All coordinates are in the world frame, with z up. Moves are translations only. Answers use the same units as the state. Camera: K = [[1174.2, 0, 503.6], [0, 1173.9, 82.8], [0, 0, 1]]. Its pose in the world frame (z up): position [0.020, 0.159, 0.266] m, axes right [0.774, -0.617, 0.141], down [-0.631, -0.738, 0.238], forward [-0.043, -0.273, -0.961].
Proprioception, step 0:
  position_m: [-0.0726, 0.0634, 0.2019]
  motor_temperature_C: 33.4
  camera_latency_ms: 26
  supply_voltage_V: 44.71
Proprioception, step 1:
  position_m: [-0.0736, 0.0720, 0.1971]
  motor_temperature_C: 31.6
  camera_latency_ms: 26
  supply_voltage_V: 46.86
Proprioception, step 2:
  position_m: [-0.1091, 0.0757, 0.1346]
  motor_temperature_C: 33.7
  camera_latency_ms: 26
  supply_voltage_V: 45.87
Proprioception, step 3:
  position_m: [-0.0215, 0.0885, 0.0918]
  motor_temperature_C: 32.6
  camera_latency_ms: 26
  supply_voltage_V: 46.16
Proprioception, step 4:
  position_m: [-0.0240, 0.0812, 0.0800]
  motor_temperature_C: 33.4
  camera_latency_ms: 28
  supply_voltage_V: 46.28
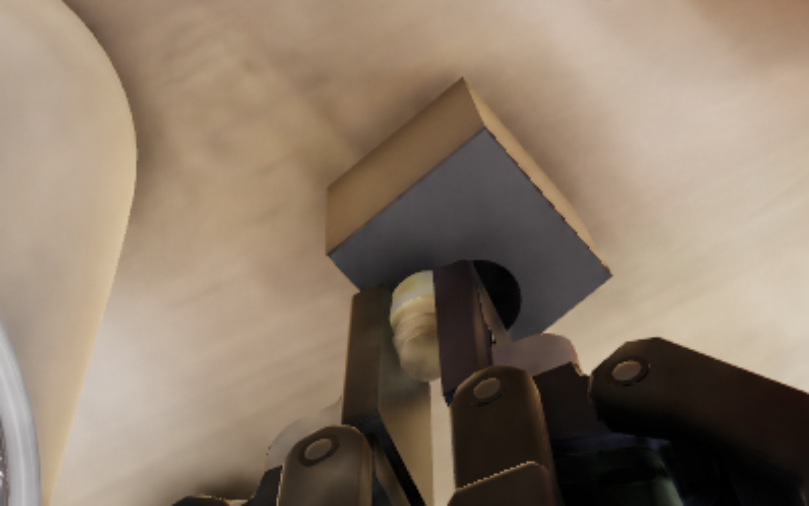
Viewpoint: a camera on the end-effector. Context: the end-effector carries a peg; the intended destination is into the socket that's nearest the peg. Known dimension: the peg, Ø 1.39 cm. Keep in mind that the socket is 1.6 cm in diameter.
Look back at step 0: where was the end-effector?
[-0.0726, 0.0634, 0.2019]
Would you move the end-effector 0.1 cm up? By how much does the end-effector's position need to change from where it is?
[0.0000, 0.0000, 0.0010]
